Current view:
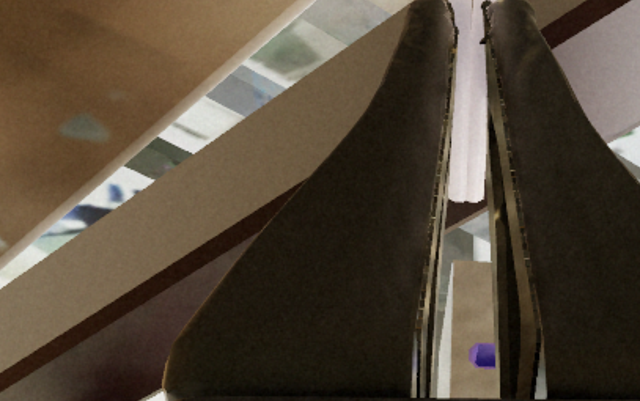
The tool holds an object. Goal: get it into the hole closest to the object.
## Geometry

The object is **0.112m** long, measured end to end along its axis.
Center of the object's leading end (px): (465, 196)
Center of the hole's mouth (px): (493, 355)
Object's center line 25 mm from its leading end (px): (471, 30)
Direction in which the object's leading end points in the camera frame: [-0.04, 0.93, 0.35]
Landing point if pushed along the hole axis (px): (442, 355)
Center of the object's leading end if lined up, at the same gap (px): (526, 198)
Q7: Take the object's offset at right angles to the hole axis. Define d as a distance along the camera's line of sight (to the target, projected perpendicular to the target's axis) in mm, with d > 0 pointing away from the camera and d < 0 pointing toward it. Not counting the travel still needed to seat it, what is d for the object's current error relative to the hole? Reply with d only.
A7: -2
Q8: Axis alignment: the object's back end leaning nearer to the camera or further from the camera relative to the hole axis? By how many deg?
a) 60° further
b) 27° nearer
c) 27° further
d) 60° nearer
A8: c
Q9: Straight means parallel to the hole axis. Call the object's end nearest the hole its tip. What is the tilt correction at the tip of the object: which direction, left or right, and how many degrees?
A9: Left, 7°
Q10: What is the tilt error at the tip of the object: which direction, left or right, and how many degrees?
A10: Right, 7°
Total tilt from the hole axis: 27°
